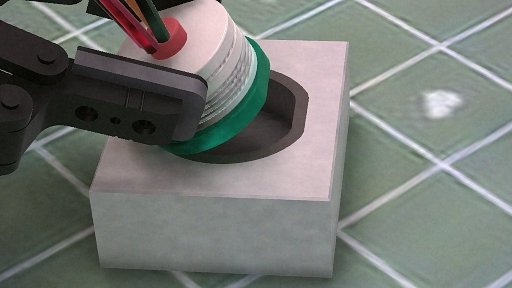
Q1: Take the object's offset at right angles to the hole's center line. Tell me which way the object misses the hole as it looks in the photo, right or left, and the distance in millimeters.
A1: Left, 5 millimeters

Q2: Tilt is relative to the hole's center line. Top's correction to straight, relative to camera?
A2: 7° away from the camera.

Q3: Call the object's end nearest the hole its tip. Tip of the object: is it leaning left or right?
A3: Right.

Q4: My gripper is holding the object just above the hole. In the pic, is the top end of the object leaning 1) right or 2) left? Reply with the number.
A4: 2

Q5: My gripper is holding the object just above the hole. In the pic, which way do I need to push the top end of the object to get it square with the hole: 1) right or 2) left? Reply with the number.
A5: 1

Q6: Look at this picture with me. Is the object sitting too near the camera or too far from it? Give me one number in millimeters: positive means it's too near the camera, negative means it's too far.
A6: +6 mm

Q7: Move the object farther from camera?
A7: Yes

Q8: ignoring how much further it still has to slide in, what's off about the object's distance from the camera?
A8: it's too close
